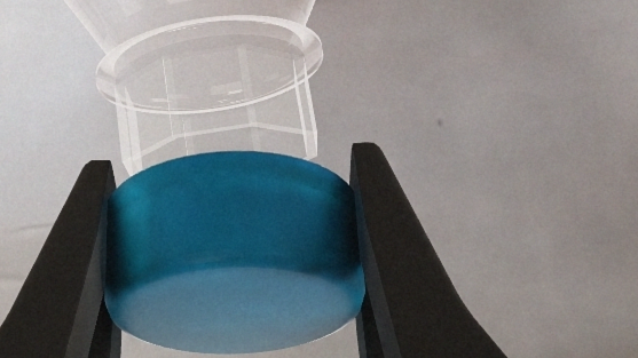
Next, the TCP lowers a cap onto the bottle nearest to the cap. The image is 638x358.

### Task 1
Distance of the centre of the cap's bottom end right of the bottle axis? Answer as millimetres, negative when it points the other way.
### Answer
0.2

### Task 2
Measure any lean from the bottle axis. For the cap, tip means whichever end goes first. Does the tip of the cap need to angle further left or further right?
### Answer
Further left

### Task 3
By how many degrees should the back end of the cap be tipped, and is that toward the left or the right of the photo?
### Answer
5.2°, toward the right.

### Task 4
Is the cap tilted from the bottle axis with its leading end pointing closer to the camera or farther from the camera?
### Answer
Farther

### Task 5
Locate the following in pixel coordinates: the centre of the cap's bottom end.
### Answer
(230, 209)

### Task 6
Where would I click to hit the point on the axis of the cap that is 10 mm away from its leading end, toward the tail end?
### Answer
(233, 281)

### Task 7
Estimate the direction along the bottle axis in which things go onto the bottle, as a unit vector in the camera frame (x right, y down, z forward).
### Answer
[-0.12, -0.92, 0.38]

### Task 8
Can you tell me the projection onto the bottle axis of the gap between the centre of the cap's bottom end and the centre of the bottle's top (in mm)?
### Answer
7.0 mm

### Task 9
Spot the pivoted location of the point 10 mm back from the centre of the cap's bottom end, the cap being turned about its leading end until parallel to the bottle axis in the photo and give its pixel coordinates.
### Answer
(241, 285)

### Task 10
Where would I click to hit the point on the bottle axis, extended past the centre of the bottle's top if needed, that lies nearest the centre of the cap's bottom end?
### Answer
(229, 209)

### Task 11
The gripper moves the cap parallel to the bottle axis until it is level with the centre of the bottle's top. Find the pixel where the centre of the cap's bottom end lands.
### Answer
(223, 158)
